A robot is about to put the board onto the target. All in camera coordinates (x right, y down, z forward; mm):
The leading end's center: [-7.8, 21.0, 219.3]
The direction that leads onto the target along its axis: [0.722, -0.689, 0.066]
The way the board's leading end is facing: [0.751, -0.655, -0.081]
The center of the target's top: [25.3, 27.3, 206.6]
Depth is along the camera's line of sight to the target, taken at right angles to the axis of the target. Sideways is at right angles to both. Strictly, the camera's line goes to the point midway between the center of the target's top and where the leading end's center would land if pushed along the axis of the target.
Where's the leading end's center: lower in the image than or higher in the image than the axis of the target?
higher
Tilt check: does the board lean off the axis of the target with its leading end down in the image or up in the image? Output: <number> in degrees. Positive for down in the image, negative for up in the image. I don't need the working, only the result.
3
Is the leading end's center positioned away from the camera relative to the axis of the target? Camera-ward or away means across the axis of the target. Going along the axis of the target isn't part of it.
yes
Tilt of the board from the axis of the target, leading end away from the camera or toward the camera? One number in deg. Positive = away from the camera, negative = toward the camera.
-8
